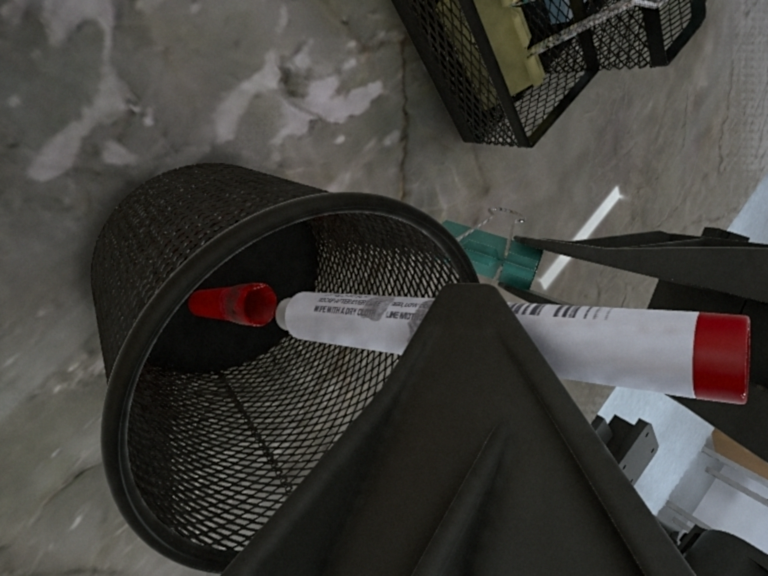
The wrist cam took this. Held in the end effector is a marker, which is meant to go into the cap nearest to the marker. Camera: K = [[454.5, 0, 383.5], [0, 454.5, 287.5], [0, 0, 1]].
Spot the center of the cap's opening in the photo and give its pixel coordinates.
[260, 304]

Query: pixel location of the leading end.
[273, 312]

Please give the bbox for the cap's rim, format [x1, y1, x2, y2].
[244, 285, 275, 323]

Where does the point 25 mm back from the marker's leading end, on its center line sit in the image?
[326, 317]

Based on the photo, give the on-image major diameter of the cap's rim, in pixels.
39

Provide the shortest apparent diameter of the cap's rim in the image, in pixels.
31

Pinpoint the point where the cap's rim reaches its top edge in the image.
[261, 284]

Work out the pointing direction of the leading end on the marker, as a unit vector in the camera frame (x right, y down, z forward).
[-0.76, -0.02, 0.65]

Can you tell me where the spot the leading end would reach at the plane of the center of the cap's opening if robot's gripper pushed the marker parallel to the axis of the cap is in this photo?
[259, 312]

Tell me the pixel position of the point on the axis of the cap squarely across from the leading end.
[274, 304]

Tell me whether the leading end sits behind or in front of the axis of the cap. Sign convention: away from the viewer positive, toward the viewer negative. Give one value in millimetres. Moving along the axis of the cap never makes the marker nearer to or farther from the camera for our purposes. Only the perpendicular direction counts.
-0.3

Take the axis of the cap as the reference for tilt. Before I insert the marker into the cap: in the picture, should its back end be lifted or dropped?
Lifted

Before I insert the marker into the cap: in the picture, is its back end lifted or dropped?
Dropped

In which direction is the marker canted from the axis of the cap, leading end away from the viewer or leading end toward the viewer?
away

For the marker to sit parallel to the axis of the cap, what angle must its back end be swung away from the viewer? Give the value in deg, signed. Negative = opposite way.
5
